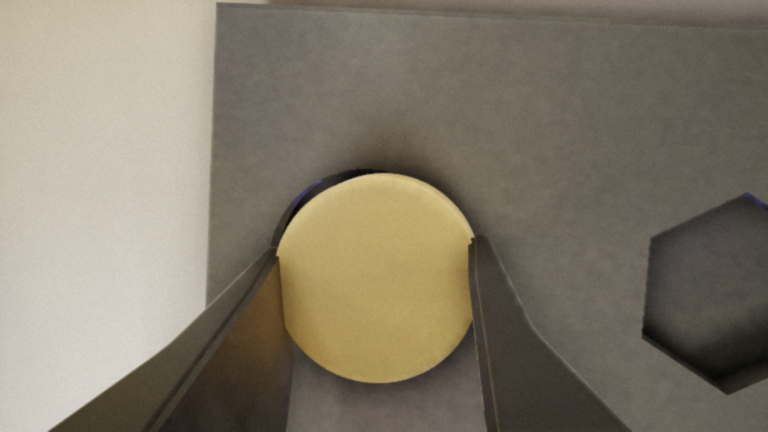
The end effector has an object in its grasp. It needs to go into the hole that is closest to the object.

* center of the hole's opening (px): (365, 268)
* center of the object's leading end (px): (384, 268)
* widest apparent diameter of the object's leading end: 191 px
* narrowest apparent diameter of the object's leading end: 187 px
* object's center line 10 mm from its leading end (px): (377, 278)
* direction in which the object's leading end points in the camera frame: [0.11, -0.09, 0.99]
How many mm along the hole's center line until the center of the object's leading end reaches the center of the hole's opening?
Hard to tell when looking along the axis: probably 0 to 4 mm. A side view would help.
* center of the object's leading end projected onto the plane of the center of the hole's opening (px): (384, 267)
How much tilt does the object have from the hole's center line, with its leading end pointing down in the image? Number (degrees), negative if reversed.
0
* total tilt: 0 degrees
